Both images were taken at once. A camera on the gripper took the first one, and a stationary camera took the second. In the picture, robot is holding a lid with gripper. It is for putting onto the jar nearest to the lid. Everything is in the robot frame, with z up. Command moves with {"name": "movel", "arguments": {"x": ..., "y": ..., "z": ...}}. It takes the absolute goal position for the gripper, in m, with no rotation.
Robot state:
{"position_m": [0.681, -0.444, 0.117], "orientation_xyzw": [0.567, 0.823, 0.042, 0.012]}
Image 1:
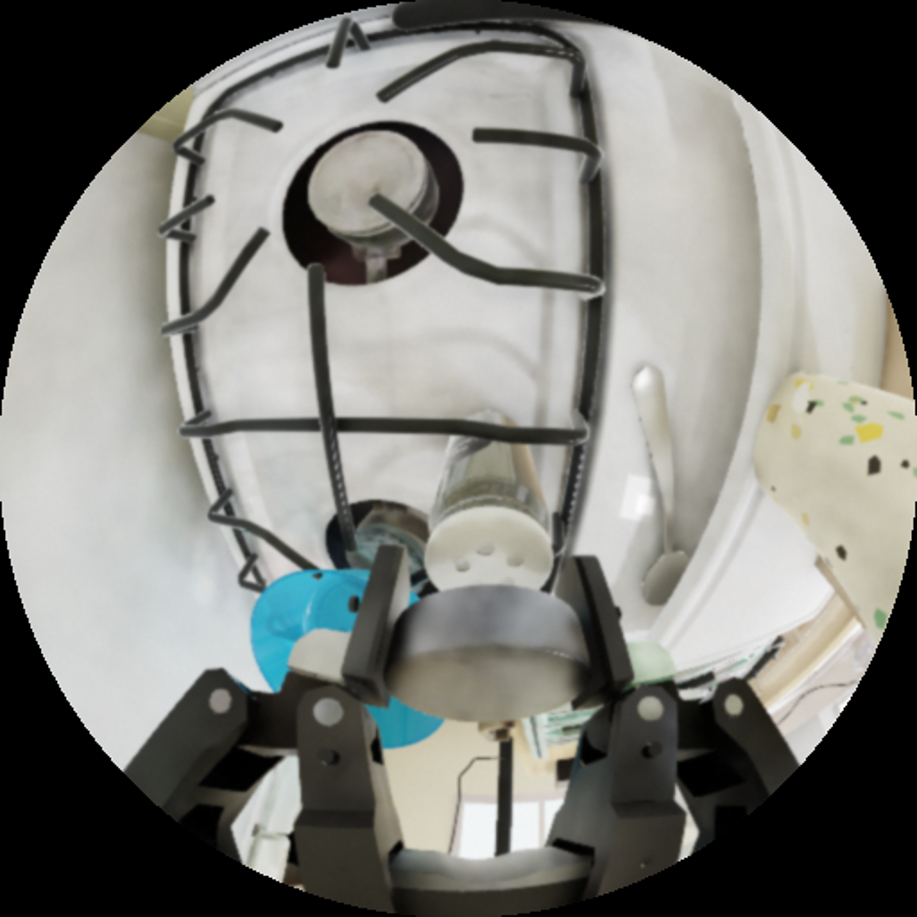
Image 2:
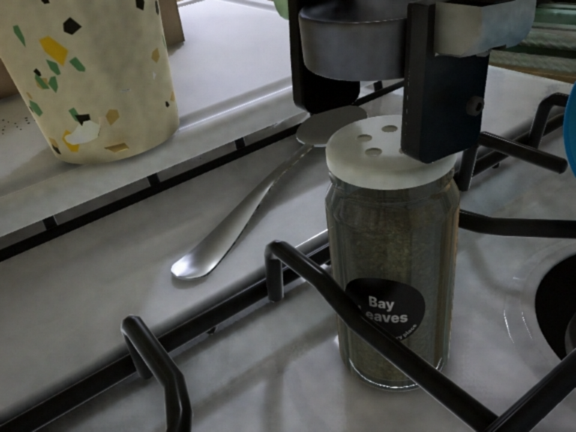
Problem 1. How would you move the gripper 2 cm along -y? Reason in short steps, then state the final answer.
Now at [0.681, -0.444, 0.117]
Move by [0.000, -0.020, 0.000]
x: 0.681 + 0.000 = 0.681
y: -0.444 - 0.020 = -0.464
z: 0.117 + 0.000 = 0.117
So: {"name": "movel", "arguments": {"x": 0.681, "y": -0.464, "z": 0.117}}

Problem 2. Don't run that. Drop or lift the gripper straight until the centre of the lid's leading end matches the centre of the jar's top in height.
{"name": "movel", "arguments": {"x": 0.681, "y": -0.444, "z": 0.090}}
